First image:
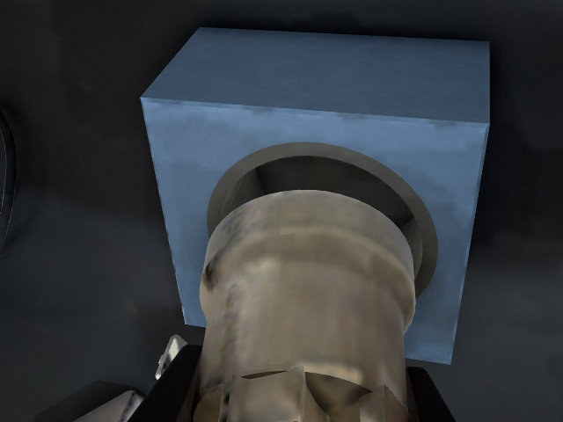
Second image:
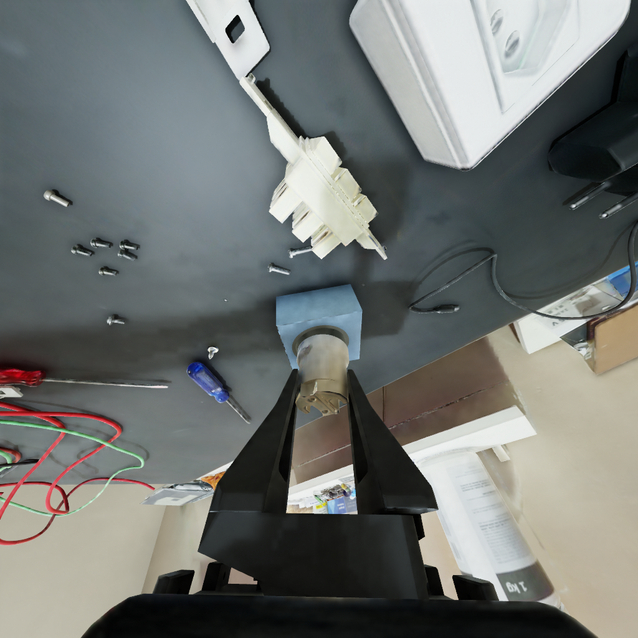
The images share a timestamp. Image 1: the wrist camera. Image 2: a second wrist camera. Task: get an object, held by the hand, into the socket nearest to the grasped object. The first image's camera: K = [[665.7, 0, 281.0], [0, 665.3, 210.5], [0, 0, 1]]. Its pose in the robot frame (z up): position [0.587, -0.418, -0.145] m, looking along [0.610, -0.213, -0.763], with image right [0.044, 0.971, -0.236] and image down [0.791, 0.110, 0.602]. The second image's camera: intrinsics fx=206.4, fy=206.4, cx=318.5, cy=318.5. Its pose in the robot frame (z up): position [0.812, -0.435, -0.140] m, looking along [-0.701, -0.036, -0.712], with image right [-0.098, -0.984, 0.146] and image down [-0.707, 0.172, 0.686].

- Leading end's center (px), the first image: (308, 265)
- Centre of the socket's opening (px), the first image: (318, 243)
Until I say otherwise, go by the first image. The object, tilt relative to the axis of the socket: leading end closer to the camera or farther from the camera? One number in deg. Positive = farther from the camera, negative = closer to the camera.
-2
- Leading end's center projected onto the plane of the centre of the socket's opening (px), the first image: (315, 244)
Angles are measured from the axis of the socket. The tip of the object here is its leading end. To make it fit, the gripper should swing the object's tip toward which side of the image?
Right
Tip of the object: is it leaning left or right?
Left.
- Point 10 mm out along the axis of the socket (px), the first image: (308, 276)
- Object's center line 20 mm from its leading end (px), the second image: (322, 372)
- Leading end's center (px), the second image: (322, 351)
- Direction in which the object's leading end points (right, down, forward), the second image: [0.02, -0.65, 0.76]
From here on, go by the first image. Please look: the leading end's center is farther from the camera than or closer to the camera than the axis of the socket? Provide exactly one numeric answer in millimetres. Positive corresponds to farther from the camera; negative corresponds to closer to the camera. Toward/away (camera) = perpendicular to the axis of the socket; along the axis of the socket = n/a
+0.4
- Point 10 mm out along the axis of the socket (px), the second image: (322, 355)
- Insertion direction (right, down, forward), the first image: [0.24, -0.60, 0.76]
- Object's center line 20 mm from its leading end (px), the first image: (303, 348)
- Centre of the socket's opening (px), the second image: (320, 345)
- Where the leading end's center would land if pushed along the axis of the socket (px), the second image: (321, 345)
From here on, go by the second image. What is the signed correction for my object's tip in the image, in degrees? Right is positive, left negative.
-9°
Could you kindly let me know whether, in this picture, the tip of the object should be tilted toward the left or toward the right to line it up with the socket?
The tip should be tilted toward the left.
